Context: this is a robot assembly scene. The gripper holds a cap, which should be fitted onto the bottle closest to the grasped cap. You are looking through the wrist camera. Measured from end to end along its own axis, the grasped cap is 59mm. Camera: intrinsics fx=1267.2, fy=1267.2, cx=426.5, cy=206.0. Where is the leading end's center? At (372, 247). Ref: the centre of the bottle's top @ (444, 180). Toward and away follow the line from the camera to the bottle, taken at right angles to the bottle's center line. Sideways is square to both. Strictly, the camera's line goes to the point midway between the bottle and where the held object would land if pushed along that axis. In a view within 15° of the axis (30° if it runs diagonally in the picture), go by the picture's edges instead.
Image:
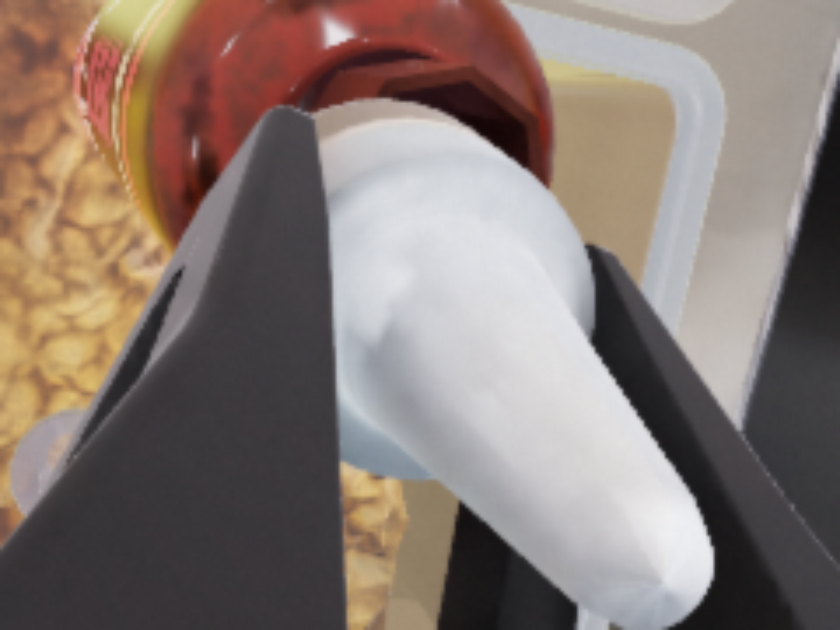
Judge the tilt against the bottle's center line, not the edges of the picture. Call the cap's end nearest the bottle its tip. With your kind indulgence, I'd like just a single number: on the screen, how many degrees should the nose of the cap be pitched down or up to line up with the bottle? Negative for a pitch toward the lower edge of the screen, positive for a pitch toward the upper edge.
-6°
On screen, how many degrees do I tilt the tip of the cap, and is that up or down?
6°, down
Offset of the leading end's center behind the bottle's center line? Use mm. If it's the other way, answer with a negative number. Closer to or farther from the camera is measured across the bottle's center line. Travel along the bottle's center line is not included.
-5
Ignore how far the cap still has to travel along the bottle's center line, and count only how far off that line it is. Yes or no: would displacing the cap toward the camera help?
No
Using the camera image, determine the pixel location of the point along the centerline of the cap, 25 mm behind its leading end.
(454, 343)
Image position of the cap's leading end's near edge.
(236, 184)
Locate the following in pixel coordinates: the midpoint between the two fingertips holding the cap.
(415, 221)
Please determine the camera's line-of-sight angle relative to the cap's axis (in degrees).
22
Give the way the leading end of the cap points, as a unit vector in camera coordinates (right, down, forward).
[-0.28, -0.25, 0.93]
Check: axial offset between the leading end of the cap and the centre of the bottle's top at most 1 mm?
No
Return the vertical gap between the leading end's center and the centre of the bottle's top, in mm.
5
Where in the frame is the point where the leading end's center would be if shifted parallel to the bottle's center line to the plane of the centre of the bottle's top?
(358, 238)
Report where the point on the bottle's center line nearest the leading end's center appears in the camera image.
(461, 186)
